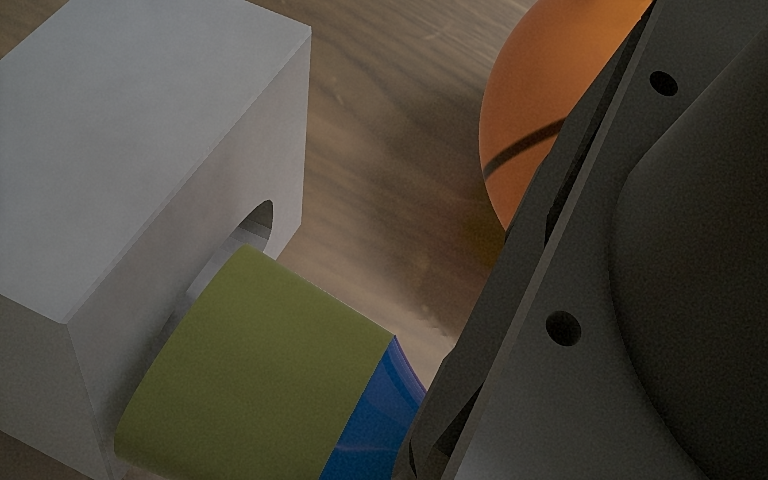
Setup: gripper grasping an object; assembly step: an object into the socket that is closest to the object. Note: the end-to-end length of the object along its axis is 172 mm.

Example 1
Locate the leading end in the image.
(187, 345)

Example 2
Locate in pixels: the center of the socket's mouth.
(213, 293)

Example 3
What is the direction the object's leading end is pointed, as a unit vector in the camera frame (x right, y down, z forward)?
[-0.90, -0.41, 0.12]

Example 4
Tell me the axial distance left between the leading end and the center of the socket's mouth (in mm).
5

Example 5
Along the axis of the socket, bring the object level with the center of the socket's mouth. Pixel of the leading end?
(168, 335)

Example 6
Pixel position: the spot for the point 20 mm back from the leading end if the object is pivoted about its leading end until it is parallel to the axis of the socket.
(271, 385)

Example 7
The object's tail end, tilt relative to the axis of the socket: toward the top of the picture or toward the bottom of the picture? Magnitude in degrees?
0°

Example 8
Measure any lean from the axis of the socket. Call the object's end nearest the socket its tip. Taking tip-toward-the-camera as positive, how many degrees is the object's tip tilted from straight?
4 degrees

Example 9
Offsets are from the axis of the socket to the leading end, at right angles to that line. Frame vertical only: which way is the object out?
Toward the bottom

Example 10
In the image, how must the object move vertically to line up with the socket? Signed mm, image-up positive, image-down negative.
+13 mm

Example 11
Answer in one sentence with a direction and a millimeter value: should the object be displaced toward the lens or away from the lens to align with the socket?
It should be displaced 14 mm away from the lens.
